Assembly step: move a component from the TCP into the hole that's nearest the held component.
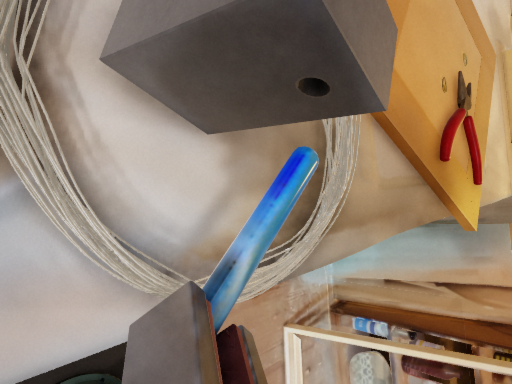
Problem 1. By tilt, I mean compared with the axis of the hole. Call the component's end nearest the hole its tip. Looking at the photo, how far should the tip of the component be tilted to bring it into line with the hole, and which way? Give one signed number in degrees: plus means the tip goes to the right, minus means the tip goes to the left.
-18°

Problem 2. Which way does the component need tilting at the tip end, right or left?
Left

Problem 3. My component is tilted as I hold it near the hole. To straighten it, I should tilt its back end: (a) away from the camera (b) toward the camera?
a

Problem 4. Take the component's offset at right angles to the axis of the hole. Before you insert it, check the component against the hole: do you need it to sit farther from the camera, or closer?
Farther

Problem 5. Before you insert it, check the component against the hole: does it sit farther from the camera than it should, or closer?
Closer

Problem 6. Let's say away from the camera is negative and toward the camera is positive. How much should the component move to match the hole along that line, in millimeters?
-1.6 mm

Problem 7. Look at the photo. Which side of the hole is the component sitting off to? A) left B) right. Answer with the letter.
B

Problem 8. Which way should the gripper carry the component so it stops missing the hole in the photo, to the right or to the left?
It should carry it to the left.

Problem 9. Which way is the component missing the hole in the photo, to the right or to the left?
It's missing it to the right.
